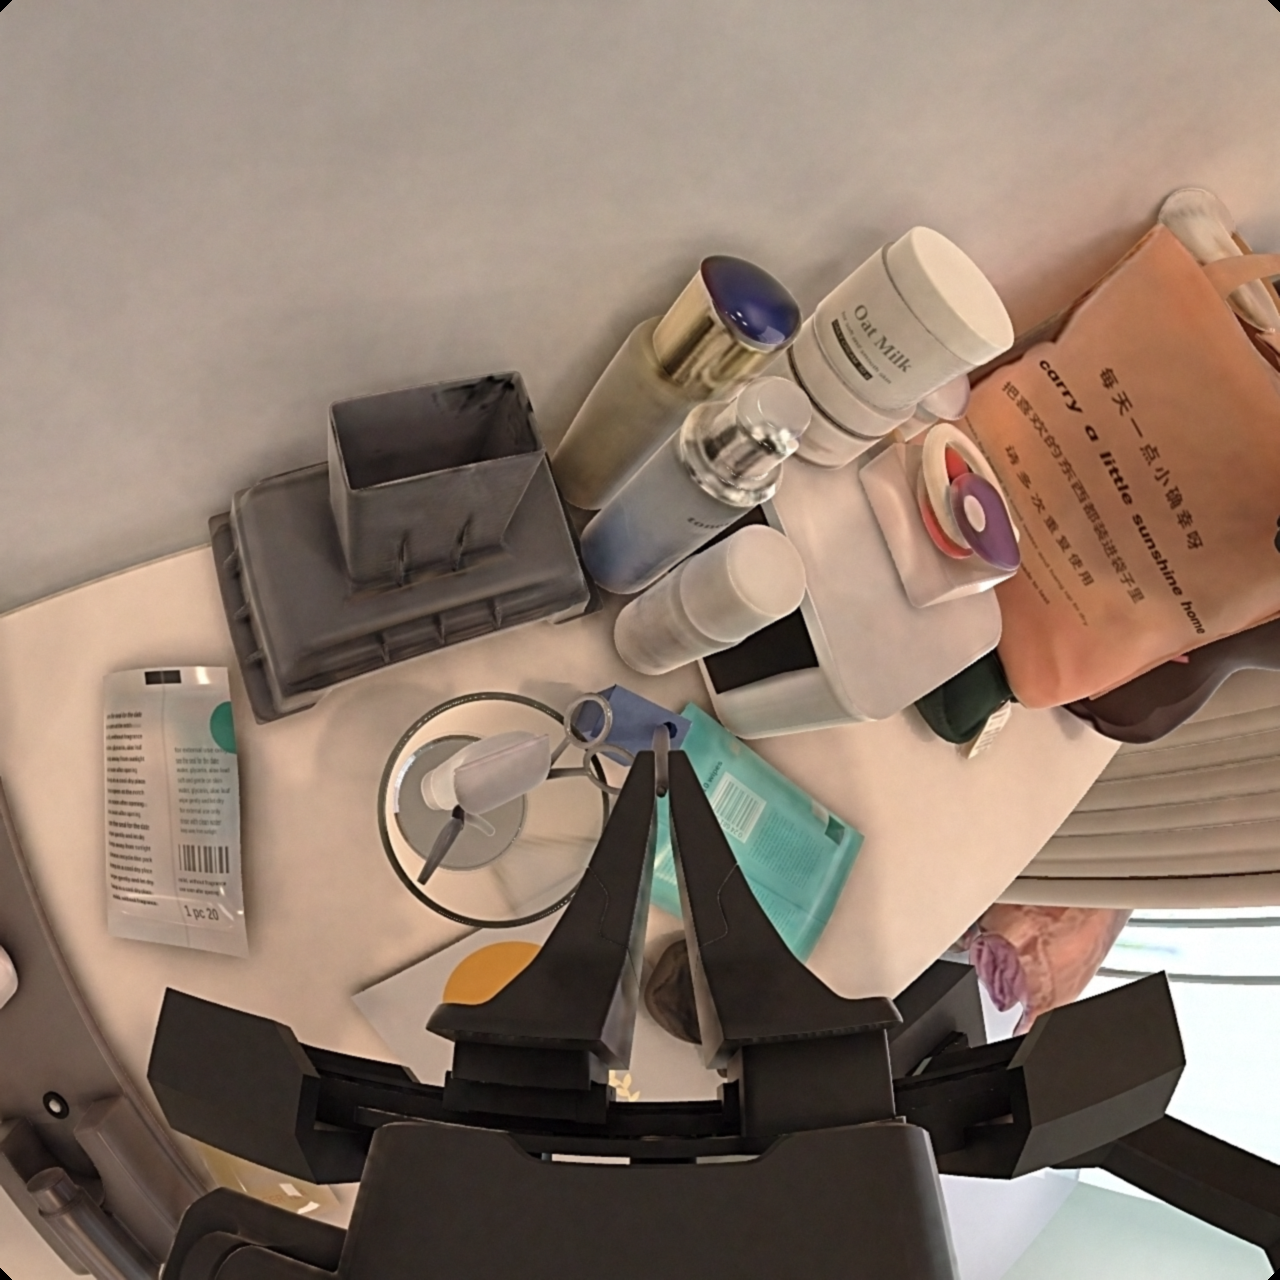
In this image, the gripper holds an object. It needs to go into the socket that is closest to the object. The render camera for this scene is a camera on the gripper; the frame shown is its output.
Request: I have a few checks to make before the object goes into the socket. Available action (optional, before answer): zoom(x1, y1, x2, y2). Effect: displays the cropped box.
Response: zoom(600, 670, 700, 770)
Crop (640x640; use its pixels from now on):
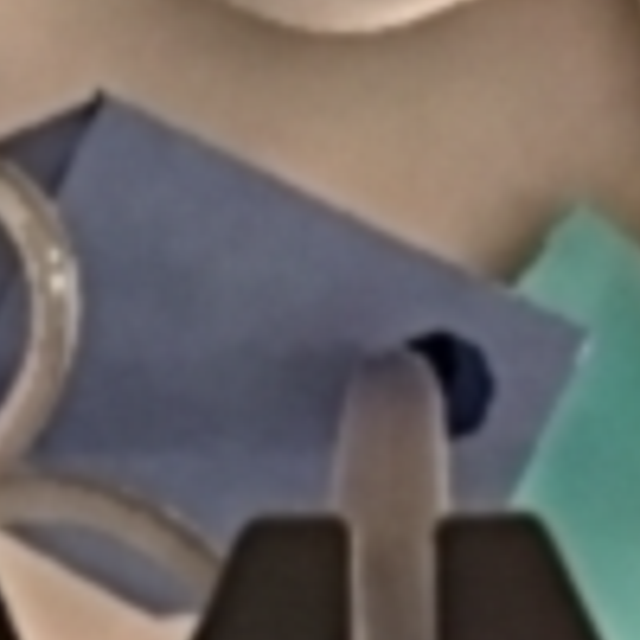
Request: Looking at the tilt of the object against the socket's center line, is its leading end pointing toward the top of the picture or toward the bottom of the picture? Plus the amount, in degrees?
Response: up, 4 degrees
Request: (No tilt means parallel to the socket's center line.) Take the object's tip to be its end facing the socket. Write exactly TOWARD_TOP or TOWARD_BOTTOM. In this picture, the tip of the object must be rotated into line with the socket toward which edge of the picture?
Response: TOWARD_BOTTOM
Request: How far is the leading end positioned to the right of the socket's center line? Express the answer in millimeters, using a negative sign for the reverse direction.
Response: -3
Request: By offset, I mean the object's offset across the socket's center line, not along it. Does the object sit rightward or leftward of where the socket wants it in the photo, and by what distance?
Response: Leftward, 3 mm
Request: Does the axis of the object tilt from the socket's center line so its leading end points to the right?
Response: yes
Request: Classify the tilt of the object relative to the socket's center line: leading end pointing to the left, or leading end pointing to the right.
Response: right
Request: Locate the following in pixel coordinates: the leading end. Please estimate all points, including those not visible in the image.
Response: (395, 387)
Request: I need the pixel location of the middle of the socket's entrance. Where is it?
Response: (441, 387)
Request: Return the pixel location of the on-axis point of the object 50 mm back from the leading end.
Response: (396, 525)
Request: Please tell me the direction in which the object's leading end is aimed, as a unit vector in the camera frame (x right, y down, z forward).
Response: [0.03, 0.01, 1.00]
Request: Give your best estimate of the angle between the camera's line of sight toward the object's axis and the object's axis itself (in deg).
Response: 8 degrees
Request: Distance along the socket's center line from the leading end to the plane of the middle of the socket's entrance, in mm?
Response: Unclear from nearly end-on: about 0 to 9 mm. A side view would help.
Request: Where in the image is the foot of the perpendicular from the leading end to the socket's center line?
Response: (443, 389)
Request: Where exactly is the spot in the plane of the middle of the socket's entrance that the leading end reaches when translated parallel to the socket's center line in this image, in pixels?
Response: (393, 385)
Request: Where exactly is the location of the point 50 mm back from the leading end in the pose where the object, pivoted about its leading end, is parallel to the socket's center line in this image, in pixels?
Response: (467, 450)
